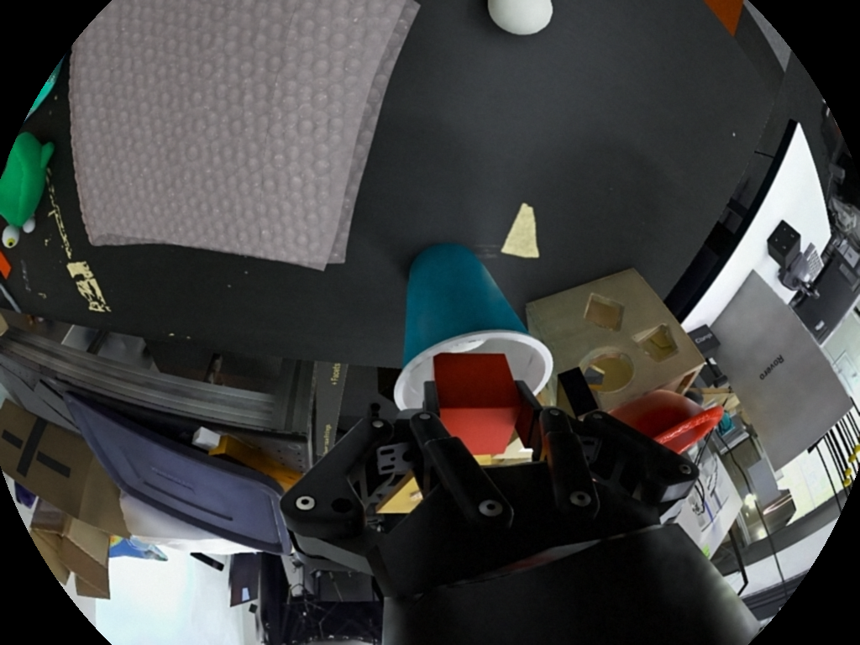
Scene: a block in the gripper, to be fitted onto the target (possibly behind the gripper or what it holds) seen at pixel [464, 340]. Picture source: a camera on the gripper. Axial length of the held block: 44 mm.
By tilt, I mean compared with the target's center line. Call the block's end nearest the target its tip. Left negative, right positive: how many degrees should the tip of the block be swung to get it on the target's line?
-3°

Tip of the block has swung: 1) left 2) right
2

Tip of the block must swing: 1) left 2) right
1

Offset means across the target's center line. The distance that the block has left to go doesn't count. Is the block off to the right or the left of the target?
It's off to the left.

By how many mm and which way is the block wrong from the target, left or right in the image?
5.7 mm left

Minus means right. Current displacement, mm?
5.7 mm

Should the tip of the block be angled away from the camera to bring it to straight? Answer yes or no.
no

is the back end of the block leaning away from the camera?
no
